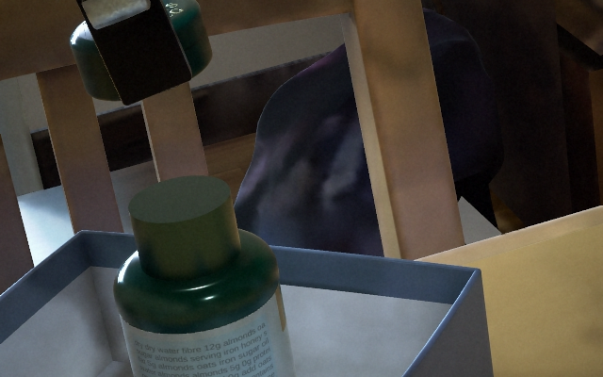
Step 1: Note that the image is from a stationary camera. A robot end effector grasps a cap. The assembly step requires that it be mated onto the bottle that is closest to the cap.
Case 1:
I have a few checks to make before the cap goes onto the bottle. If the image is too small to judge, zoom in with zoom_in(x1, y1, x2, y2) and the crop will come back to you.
zoom_in(20, 0, 300, 280)
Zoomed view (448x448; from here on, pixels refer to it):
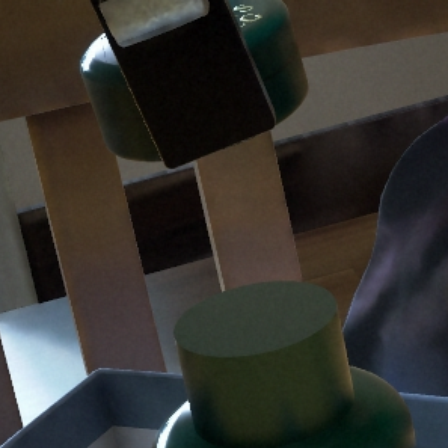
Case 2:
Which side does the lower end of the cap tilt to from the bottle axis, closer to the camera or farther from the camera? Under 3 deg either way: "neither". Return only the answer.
neither
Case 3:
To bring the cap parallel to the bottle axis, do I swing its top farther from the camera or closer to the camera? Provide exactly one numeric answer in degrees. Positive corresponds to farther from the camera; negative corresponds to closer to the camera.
-1
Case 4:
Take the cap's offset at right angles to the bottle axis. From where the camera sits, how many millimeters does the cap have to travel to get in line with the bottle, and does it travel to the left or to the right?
1.1 mm, to the right
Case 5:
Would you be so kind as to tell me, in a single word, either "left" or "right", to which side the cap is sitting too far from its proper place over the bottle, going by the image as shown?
left
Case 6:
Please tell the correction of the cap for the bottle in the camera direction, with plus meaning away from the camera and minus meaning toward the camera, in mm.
-17.1 mm
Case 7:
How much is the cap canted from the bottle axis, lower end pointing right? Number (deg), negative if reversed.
5
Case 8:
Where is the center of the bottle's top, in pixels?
(255, 318)
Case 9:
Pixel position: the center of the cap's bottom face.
(207, 116)
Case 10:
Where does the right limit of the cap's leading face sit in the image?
(309, 86)
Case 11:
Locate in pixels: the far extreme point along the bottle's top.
(248, 284)
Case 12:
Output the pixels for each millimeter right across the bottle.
5.4
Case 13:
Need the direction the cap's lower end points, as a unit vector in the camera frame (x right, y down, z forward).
[0.24, 0.88, 0.42]
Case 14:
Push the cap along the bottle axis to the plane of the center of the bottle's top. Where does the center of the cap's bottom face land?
(242, 282)
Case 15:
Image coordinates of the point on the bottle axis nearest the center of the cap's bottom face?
(220, 148)
